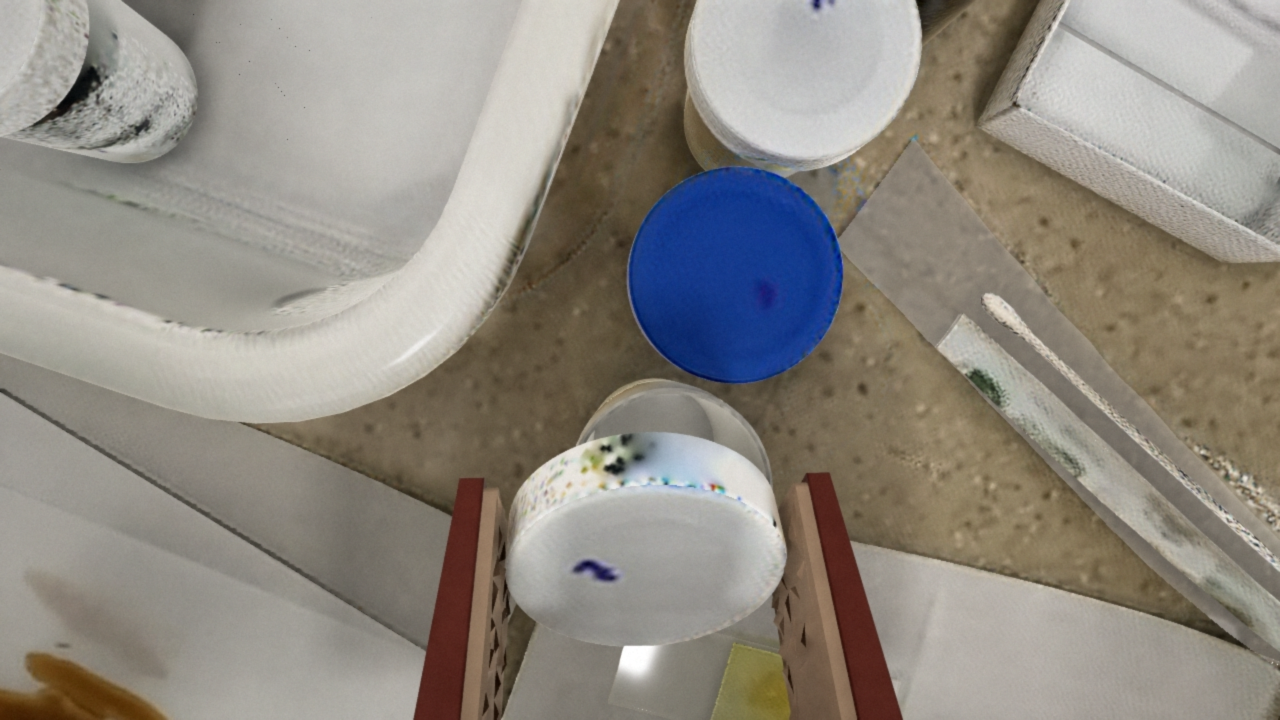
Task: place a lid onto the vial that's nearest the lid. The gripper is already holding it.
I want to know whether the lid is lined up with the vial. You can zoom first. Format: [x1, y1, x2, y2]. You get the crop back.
[410, 280, 850, 720]
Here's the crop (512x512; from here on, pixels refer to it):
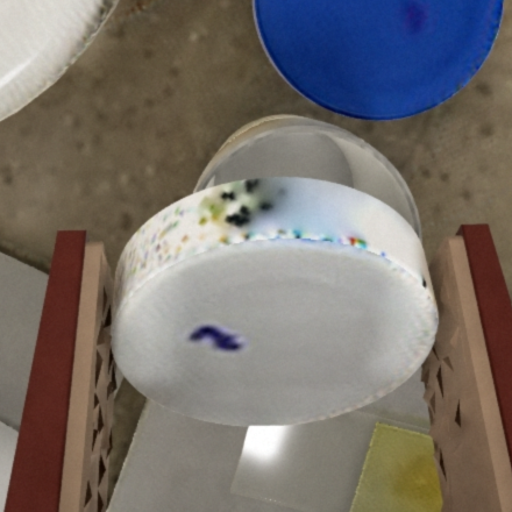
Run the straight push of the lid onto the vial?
Not yet. Tilt the lid's back end 36 degrees up in the image, pivoting on its leading end. Move the lid 6 mm right and 1 mm up in the image. Then push it straight on.
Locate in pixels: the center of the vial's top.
(303, 245)
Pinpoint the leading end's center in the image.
(271, 283)
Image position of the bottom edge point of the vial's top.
(303, 364)
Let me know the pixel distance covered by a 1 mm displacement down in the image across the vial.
6.1
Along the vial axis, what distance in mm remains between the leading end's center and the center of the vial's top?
18 mm
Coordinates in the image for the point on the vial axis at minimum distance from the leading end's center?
(315, 277)
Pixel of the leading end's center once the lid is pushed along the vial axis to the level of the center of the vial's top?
(265, 250)
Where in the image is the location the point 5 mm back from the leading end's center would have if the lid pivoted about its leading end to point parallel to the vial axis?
(273, 294)
